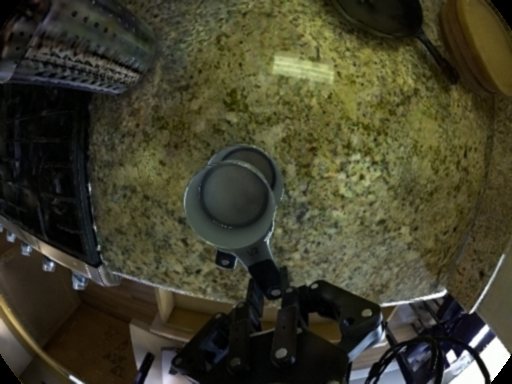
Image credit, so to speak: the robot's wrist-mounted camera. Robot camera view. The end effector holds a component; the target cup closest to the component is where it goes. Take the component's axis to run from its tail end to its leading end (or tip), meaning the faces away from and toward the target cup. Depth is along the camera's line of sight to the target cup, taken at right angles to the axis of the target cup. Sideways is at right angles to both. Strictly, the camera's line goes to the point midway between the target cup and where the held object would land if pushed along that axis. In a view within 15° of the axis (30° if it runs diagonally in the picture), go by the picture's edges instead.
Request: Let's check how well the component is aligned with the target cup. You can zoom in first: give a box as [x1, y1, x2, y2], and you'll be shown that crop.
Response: [160, 100, 320, 260]
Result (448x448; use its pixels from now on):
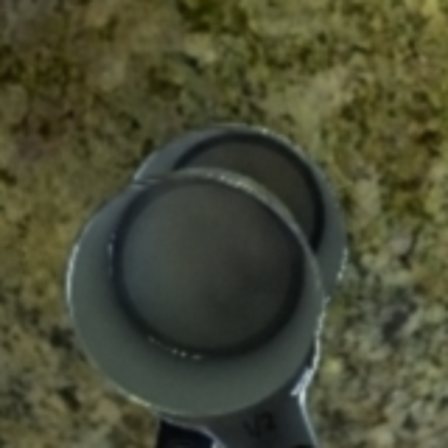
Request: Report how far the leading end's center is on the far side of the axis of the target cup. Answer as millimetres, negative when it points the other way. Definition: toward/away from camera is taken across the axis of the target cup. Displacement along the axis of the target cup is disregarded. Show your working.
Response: Leading end at (205, 268), target cup at (229, 242)
Gap along the axis ≈ 26.6 mm
Pushed straight in, it lands at (215, 247)
Its miss has a component of 11.1 px away from the camera
Scale that way ≈ 2.61 px/mm
Offset = 11.1 / 2.61 = 4.3 mm
Answer: 4.3
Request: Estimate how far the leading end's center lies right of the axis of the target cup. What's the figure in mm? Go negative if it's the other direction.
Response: -3.7
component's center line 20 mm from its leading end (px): (196, 288)
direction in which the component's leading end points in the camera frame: [0.02, -0.27, 0.96]
